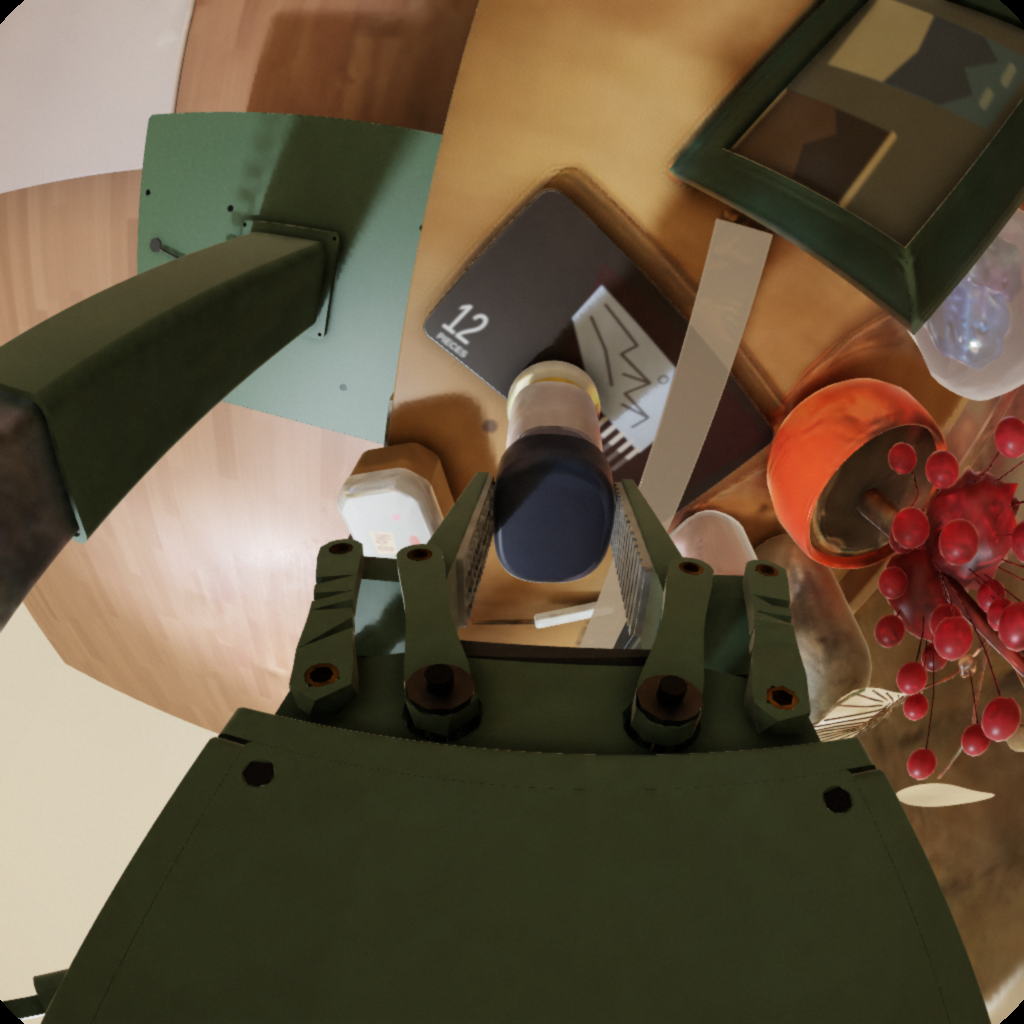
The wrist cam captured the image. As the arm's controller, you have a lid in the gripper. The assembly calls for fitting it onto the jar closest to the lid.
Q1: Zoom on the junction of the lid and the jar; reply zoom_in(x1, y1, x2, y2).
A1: zoom_in(420, 380, 690, 650)
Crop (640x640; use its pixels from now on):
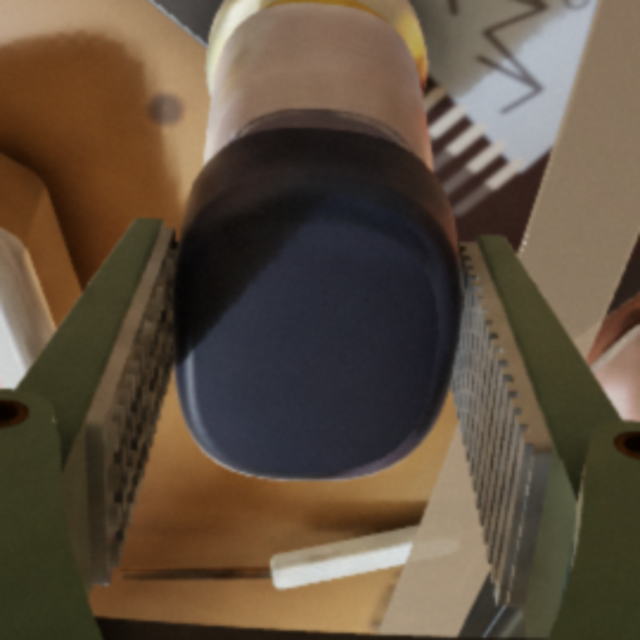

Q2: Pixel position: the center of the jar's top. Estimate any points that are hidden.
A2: (317, 239)

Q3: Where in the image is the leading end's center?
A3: (317, 287)

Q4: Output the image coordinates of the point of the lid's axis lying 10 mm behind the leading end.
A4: (316, 326)

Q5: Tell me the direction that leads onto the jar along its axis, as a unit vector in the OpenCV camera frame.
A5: [0.06, -0.62, 0.78]

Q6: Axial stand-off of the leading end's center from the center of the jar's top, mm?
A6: 20 mm

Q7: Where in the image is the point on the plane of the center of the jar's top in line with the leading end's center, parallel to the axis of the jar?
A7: (316, 220)

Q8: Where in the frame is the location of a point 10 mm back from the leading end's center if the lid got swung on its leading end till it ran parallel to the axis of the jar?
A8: (317, 326)

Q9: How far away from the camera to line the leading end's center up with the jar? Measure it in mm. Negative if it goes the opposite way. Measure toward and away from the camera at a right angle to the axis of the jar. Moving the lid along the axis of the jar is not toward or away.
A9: 4
